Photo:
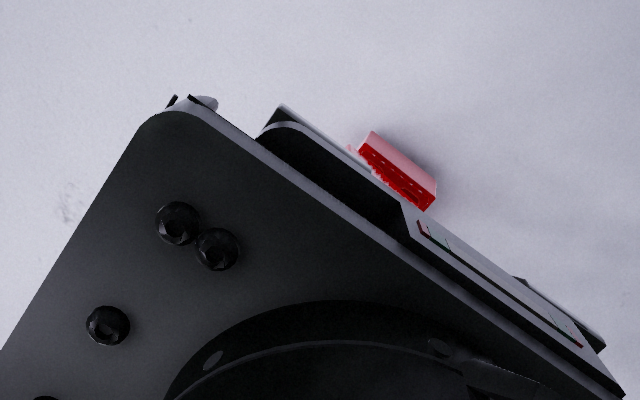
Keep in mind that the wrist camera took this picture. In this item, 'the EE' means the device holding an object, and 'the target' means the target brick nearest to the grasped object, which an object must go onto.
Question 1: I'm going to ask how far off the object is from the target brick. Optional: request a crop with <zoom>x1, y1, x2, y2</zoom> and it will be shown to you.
<zoom>180, 30, 440, 290</zoom>
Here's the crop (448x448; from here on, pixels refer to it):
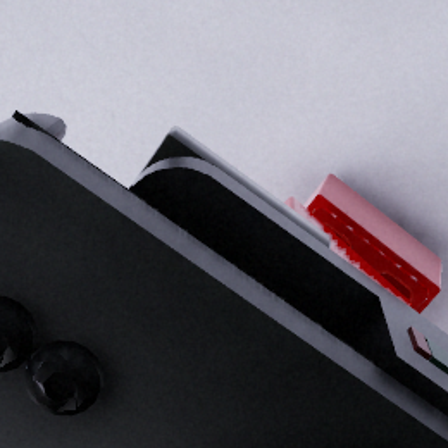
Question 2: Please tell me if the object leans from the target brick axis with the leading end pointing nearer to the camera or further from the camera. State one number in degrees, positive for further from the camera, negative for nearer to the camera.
4
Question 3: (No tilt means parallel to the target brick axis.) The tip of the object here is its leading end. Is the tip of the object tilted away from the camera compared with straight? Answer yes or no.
yes
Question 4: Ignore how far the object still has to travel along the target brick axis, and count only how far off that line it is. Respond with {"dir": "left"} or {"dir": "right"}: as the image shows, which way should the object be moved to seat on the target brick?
{"dir": "right"}
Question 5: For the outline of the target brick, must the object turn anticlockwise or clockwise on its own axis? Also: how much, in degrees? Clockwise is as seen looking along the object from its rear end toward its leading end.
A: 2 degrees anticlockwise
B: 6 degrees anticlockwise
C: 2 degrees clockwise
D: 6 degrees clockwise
B
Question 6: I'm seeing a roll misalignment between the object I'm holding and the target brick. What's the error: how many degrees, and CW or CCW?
6° CW
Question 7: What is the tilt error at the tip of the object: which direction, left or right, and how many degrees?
Left, 10°
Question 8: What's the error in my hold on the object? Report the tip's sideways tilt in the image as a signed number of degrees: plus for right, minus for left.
-10°
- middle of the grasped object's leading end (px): (295, 305)
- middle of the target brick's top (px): (330, 301)
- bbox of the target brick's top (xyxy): [233, 204, 433, 392]
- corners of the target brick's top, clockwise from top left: (318, 204), (433, 294), (342, 392), (233, 308)
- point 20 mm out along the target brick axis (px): (317, 339)
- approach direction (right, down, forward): [0.21, -0.34, 0.92]
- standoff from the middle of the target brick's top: 8 mm
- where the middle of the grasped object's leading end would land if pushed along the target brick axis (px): (301, 290)
